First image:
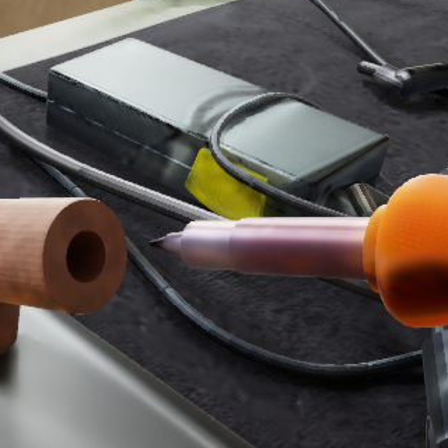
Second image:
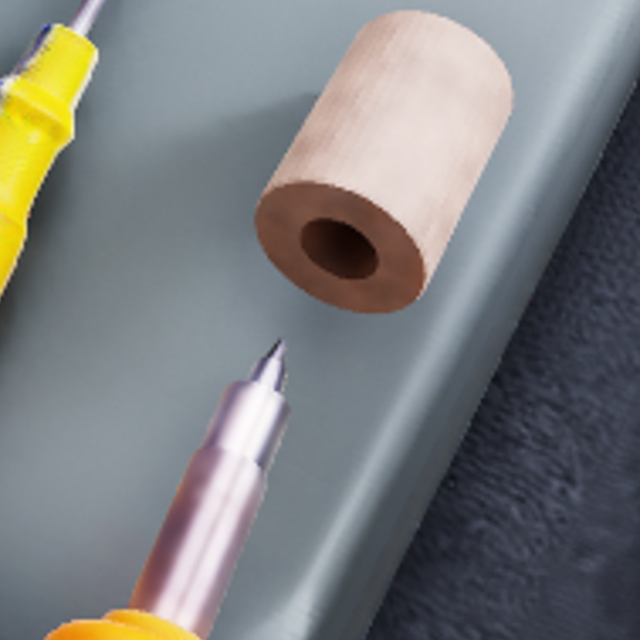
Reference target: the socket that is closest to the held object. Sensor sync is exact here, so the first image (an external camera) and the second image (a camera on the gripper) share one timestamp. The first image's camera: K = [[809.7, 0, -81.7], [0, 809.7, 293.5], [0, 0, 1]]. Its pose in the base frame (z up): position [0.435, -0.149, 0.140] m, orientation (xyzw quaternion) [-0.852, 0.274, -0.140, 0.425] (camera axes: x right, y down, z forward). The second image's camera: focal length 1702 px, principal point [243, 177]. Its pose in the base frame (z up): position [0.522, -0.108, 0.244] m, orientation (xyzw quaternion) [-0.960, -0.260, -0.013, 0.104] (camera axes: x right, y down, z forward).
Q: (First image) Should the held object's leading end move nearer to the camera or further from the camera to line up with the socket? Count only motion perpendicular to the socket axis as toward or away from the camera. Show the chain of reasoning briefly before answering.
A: The first image: leading end at [150, 243], socket at [86, 256]
The second image: leading end at [282, 340], socket at [338, 249]
Let g be the gap along the axis, d the offset away from the first image's camera, and s the offset downward in the first image
s ≈ -2.9 mm
In the first image it looks 9.9 mm out along the axis: 0.69 g + 0.72 d + 0.01 s = 9.9
In the second image it looks -0.6 mm across the axis (right is positive): 0.91 d - 0.41 s = -0.6
Solving: g = 16.4 mm, d = -2.0 mm
Answer: further

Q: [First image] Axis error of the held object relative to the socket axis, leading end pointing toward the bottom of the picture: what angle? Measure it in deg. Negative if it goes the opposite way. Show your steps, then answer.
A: Leading end at [150, 243]
30 mm back along its center line: [342, 248]
If it were straight, that would be at [331, 253]
The difference has a component of 5.2 px toward the top of the picture
At about 7.77 px/mm, that's 5.2 / 7.77 = 0.7 mm
Its back end leans asin(0.7 / 30) = 1° that way, so its leading end points toward the bottom of the picture
Answer: 1

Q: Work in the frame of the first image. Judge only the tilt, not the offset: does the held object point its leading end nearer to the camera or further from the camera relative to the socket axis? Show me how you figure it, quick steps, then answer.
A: If it were straight, the held object would be seen about 48° from end-on
It's seen about 53° from end-on
Its back end leans 53 - 48 = 5° further from the camera, so its leading end points nearer to the camera
Answer: nearer
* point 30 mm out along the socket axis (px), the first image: [229, 267]
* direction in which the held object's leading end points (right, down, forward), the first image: [-0.60, -0.07, 0.79]
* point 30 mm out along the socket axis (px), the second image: [225, 460]
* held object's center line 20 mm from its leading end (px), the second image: [216, 504]
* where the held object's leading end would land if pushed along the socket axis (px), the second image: [342, 230]
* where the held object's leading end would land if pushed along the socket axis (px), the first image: [79, 240]

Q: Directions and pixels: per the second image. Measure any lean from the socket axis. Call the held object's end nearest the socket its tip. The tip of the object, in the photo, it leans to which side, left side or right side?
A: left

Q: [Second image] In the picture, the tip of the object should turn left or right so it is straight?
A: right
